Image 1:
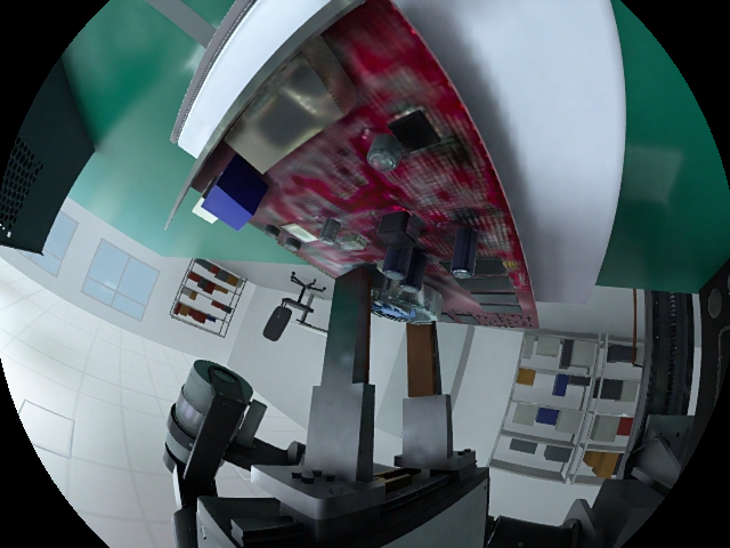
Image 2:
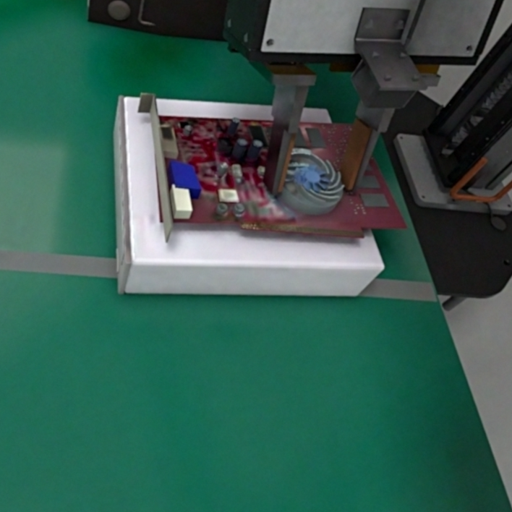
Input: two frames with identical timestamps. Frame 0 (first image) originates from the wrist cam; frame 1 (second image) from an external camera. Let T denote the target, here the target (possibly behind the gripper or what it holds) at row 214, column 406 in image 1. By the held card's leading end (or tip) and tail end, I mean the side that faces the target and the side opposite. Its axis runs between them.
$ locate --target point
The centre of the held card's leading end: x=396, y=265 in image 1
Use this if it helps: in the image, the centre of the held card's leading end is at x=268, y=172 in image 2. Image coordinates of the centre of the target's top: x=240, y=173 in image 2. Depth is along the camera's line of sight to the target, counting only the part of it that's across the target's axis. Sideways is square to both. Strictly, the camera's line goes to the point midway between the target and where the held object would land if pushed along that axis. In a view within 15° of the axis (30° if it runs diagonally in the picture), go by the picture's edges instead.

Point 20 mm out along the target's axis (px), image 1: x=391, y=263
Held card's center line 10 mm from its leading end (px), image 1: x=390, y=288
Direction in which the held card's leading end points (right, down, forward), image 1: [0.27, -0.91, 0.31]
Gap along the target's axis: 13.6 mm
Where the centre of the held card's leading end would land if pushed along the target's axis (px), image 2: x=262, y=184
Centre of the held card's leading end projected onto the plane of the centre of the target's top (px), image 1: x=405, y=236
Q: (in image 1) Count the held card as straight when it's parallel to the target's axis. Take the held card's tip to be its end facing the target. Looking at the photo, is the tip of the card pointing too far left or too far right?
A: It's pointing too far left.
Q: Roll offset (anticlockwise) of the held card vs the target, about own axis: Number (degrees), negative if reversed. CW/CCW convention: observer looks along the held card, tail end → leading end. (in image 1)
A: 3
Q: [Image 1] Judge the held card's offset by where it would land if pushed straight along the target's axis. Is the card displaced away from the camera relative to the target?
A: Yes
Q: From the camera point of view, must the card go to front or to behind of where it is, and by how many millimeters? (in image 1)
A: To front, 16.8 mm
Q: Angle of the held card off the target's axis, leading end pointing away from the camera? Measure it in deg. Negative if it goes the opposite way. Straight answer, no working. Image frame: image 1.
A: 1
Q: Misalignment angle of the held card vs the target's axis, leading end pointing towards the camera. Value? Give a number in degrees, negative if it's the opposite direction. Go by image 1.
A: -1
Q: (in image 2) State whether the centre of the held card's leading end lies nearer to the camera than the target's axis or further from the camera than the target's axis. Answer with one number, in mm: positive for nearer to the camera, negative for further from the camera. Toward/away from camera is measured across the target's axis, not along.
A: 0.5
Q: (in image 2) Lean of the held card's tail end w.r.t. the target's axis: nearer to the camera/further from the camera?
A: Further
